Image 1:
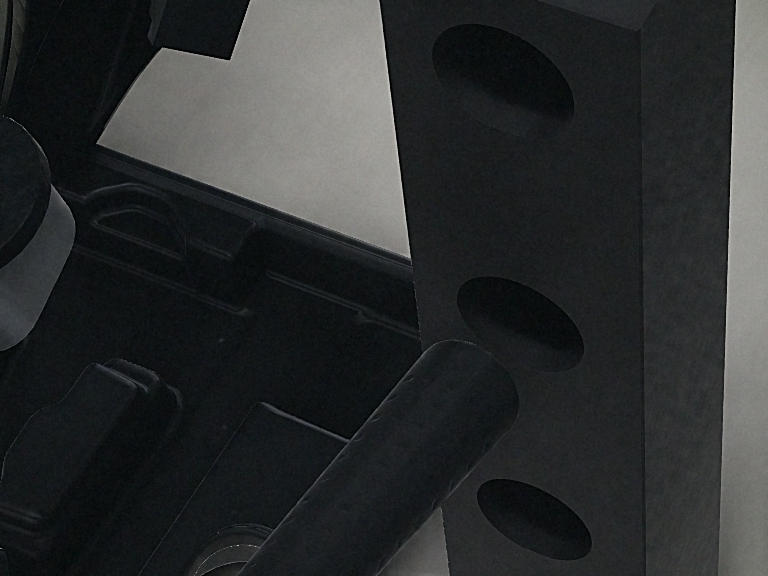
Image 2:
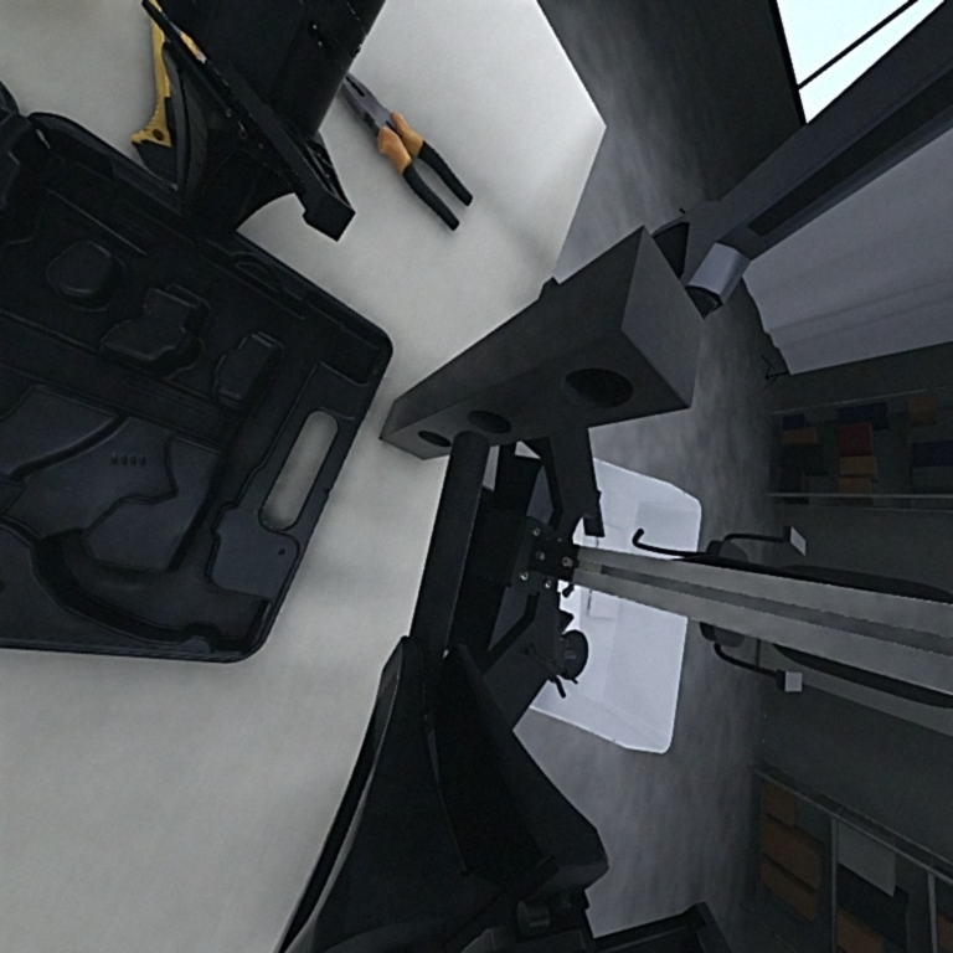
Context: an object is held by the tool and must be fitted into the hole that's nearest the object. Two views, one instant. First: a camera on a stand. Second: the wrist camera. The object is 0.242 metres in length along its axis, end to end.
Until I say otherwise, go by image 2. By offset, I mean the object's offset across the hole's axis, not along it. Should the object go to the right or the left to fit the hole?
It should go to the right.

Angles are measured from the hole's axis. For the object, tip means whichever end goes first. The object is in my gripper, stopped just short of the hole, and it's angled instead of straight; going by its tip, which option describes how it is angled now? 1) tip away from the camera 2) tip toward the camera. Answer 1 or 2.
1

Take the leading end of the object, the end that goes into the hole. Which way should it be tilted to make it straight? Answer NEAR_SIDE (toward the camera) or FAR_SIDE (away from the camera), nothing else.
NEAR_SIDE

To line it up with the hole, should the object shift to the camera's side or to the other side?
the camera's side

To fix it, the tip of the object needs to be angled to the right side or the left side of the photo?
It needs to be angled to the right side.

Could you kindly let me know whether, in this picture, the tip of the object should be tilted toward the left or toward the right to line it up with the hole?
The tip should be tilted toward the right.

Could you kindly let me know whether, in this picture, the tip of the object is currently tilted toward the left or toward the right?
The tip is tilted toward the left.
